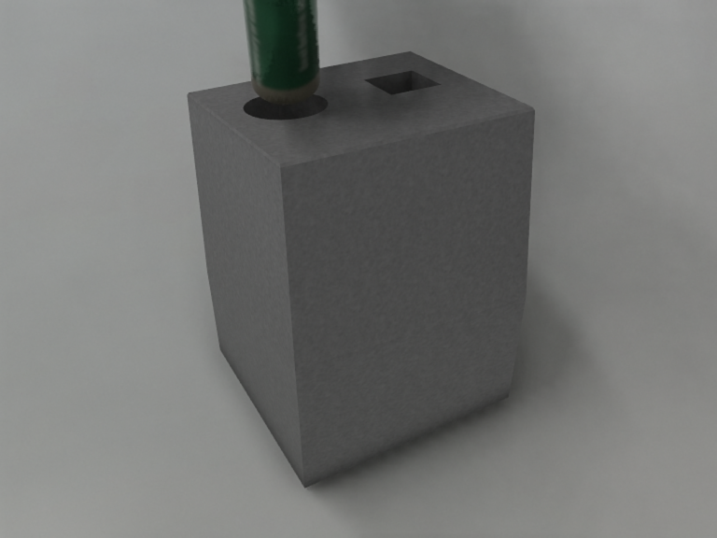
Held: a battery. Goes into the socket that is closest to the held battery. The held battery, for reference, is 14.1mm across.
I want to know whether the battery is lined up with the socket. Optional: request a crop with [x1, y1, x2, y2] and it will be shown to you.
[180, 0, 380, 200]
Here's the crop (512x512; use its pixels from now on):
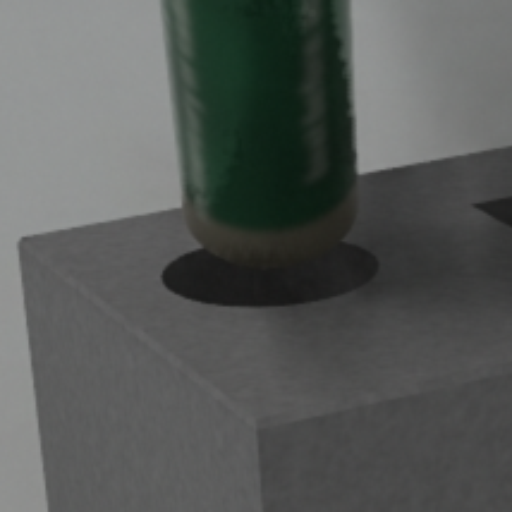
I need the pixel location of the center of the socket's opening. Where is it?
(270, 270)
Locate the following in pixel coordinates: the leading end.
(271, 210)
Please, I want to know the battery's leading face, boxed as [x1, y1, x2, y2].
[183, 148, 359, 275]
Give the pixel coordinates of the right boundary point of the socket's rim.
(379, 263)
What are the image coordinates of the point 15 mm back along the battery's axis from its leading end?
(261, 70)
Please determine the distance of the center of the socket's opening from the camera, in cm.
21.8 cm
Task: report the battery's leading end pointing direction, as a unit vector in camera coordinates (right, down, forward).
[-0.01, 0.56, 0.83]
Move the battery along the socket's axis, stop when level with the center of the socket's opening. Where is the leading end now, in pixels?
(275, 270)
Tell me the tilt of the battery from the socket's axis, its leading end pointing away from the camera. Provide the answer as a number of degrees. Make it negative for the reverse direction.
28
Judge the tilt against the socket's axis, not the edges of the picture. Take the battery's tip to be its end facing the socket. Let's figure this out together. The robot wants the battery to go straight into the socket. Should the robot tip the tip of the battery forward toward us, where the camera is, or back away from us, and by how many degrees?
Forward toward us, 28 degrees.
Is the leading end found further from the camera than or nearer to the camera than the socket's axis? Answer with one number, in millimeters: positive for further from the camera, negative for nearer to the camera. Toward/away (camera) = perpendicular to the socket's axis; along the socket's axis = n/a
-0.1
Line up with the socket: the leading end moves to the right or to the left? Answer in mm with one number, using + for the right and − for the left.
-0.4
